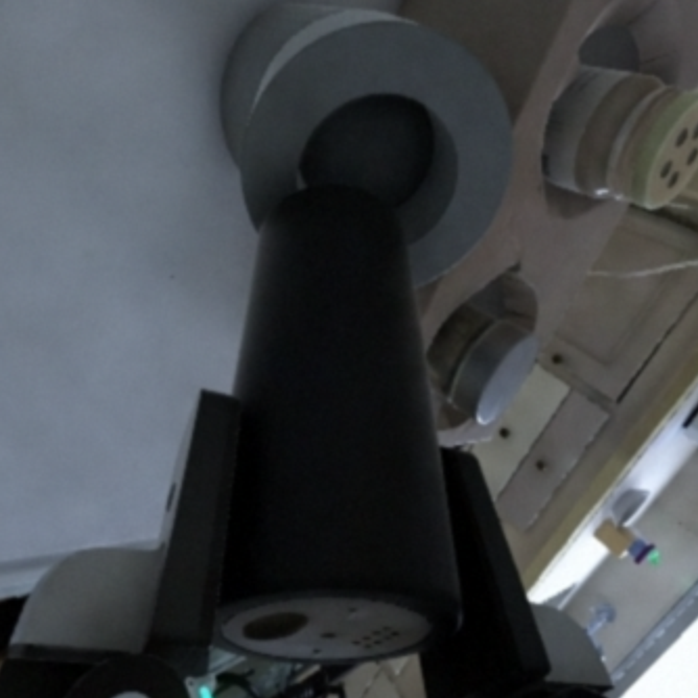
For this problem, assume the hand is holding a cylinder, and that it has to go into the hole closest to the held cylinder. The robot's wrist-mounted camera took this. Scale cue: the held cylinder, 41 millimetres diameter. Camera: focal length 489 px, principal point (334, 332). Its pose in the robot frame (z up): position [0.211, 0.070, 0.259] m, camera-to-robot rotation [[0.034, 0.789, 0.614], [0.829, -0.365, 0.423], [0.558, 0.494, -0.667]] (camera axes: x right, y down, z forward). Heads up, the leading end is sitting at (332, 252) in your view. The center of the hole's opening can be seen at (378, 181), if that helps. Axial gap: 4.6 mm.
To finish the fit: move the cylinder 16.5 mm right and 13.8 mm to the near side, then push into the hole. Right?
Not yet. Swing the cylinder's back end 5° right and 7° to the near side, pivoting on its leading end. Then make that move, and push it straight in.
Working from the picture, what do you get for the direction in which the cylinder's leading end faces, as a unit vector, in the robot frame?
[-0.11, 0.55, -0.83]
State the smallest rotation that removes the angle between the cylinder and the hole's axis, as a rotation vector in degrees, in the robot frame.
[-4, -7, -4]
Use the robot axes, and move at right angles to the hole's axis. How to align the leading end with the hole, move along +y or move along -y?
+y
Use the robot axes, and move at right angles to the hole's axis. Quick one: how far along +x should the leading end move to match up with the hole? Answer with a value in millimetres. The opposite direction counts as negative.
-17.1
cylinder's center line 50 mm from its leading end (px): (333, 396)
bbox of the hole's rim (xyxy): [297, 93, 457, 254]
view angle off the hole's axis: 21°
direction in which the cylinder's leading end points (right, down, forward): [-0.01, -0.69, 0.72]
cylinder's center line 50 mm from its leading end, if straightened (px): (348, 370)
